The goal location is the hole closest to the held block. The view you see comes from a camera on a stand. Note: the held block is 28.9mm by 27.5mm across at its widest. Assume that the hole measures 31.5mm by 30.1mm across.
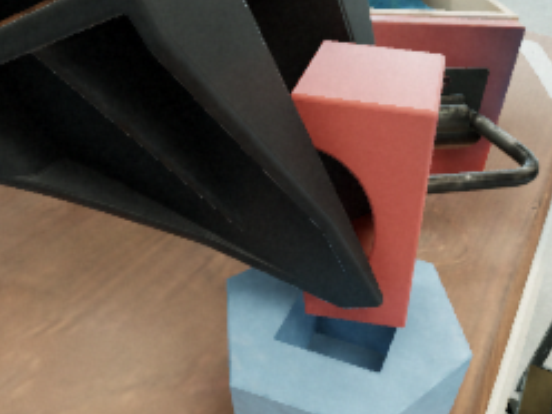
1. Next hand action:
Swing the held block's top 3 deg right, pivoting on its lower end. Turn it 9 deg clockwise, as seen from its top. Move the held block 0.4 cm left and 0.8 cm toward the camera. Then slide it straight in.
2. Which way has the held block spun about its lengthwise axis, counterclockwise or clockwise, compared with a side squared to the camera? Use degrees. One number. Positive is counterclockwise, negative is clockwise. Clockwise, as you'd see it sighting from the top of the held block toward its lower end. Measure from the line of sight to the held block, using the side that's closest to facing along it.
-7
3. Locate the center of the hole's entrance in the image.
(345, 314)
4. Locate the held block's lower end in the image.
(362, 285)
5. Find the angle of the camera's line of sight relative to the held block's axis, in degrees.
45 deg
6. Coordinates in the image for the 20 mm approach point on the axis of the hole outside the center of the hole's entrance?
(351, 262)
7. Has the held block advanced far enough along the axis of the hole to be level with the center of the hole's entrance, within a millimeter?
No
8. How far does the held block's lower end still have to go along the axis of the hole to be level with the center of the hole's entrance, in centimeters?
0.5 cm
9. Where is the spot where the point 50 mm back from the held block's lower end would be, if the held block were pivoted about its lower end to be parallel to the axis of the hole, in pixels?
(383, 121)
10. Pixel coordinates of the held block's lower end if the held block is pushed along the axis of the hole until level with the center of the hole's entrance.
(361, 296)
